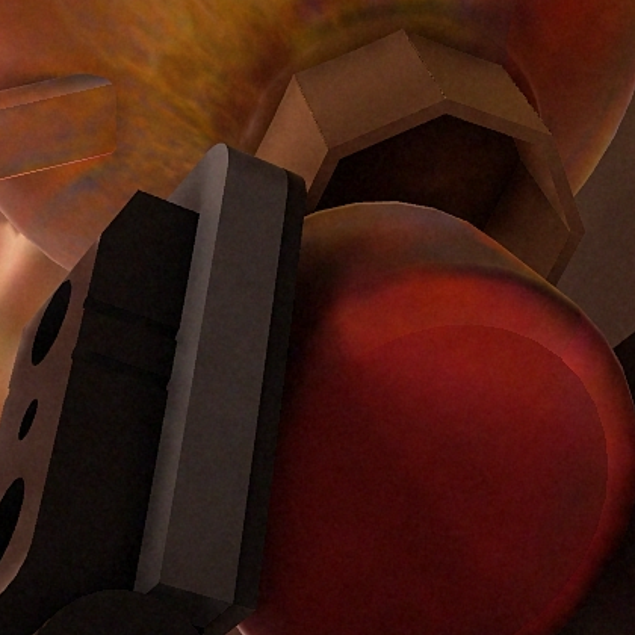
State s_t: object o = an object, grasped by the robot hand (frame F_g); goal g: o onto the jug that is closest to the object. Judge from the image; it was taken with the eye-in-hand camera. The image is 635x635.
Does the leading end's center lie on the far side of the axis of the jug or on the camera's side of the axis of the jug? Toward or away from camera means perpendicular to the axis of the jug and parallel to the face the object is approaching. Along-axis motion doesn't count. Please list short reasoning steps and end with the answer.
Leading end at [360, 394], jug at [435, 244]
Gap along the axis ≈ 12.9 mm
Pushed straight on, it lands at [330, 317]
Its miss has a component of 21.0 px away from the camera
Scale that way ≈ 8.79 px/mm
Offset = 21.0 / 8.79 = 2.4 mm
Answer: far side
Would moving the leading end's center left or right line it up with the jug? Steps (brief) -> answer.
Leading end at [360, 394], jug at [435, 244]
Gap along the axis ≈ 12.9 mm
Pushed straight on, it lands at [330, 317]
Its miss has a component of 126.5 px left
Scale that way ≈ 10.68 px/mm
Offset = 126.5 / 10.68 = 11.8 mm
Answer: right
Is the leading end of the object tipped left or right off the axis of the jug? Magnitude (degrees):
9° left
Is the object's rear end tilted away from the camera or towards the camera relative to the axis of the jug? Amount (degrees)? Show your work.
Leading end at [360, 394]
20 mm back along its center line: [435, 488]
If it were straight, that would be at [417, 540]
The difference has a component of 33.1 px towards the camera
At about 9.87 px/mm, that's 33.1 / 9.87 = 3.4 mm
Its rear end leans asin(3.4 / 20) = 10° that way, so its leading end points away from the camera
Answer: 10° towards
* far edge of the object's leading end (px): [440, 550]
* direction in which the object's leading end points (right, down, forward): [-0.40, -0.19, 0.90]
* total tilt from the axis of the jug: 13°
